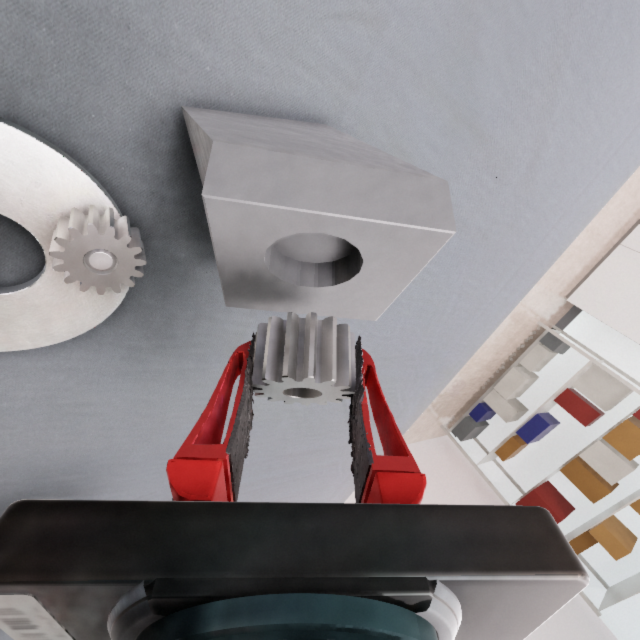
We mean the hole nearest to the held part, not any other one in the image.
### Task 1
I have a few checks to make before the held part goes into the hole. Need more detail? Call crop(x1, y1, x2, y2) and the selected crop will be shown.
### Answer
crop(220, 210, 480, 470)
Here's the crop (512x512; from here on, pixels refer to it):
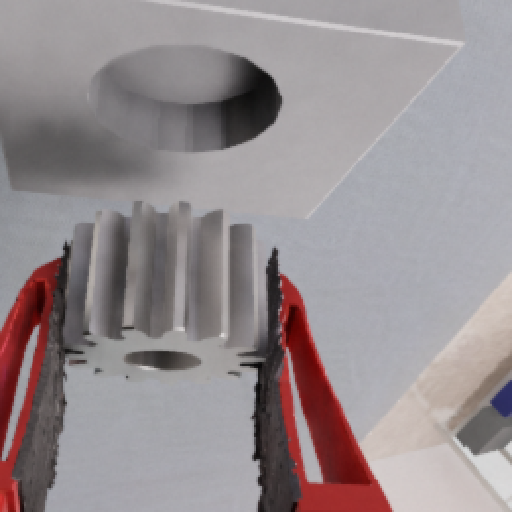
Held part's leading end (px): (168, 246)
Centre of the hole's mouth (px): (184, 105)
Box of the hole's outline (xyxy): [88, 45, 280, 152]
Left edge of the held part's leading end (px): (71, 242)
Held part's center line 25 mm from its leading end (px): (162, 358)
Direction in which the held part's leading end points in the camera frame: [0.03, -0.88, 0.47]
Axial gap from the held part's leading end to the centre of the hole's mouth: 35 mm
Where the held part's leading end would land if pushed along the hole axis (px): (174, 111)
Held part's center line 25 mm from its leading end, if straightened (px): (162, 361)
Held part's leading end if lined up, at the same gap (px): (178, 242)
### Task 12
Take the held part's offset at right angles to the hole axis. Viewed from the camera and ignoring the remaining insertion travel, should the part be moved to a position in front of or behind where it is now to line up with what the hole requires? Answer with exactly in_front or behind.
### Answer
in_front
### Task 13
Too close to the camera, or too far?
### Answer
Too far.
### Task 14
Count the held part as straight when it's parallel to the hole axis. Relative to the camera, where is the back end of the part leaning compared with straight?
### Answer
Toward the camera
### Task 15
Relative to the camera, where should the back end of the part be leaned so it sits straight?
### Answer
Away from the camera
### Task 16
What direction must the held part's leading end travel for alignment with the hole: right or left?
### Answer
Right
